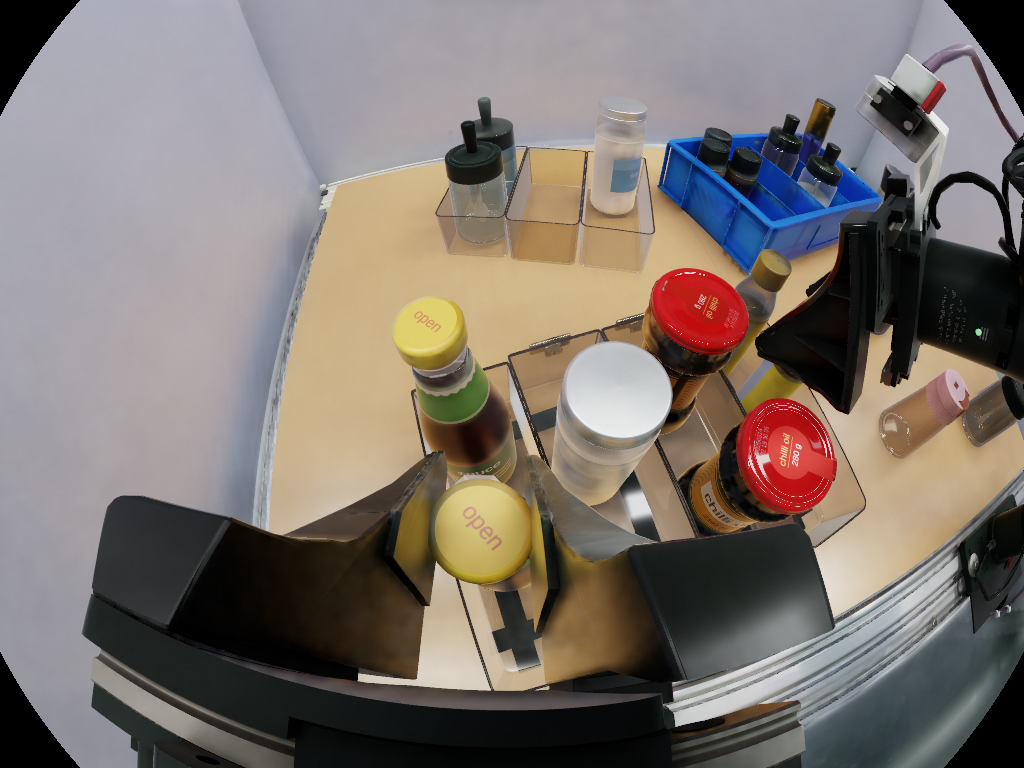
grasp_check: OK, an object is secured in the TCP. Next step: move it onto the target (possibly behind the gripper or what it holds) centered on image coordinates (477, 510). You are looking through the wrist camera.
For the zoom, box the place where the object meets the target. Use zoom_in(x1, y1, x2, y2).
zoom_in(350, 450, 570, 670)
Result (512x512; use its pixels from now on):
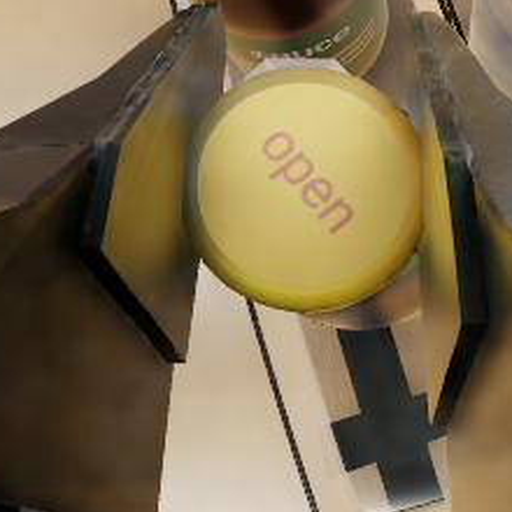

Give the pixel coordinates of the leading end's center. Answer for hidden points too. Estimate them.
(307, 197)

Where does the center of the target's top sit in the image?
(297, 140)

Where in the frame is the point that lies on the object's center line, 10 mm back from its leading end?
(303, 187)

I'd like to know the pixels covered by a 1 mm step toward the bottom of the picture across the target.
6.7

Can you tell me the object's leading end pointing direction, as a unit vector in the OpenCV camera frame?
[-0.03, 0.49, 0.87]

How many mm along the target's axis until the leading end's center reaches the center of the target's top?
Hard to tell when looking along the axis: probably 0 to 13 mm. A look from the side would settle it.

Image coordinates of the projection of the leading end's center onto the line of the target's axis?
(294, 137)

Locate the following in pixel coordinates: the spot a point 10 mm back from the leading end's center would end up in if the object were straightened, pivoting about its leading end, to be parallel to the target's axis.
(296, 188)

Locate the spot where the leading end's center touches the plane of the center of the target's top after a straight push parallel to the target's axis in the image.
(309, 199)

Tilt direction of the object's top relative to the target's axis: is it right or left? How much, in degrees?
Right, 5°

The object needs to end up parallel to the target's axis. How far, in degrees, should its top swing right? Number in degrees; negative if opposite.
-5

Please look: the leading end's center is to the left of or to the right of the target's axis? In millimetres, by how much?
Right, 1.9 mm

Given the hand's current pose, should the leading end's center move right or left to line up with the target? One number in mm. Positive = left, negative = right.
1.9

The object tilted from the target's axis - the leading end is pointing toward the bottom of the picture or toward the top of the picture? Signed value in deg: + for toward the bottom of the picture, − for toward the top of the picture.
1

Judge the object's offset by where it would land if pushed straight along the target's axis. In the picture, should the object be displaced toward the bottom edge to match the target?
No

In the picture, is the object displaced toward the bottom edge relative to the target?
Yes
